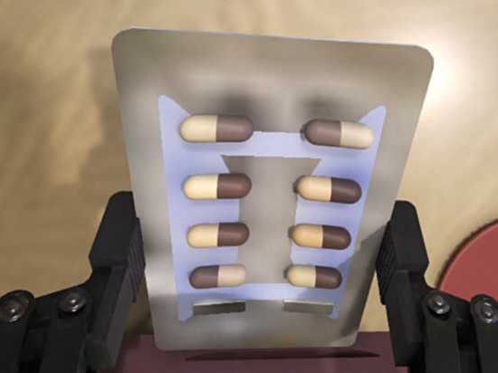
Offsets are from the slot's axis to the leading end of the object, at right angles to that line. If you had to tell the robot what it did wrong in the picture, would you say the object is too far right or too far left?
I'd say it's too far left.
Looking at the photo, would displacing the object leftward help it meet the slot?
No
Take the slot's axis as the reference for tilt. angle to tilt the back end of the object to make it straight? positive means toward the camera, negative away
-3°
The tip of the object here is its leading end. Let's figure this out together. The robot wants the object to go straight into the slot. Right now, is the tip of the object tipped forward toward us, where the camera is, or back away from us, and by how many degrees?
Back away from us, 3 degrees.
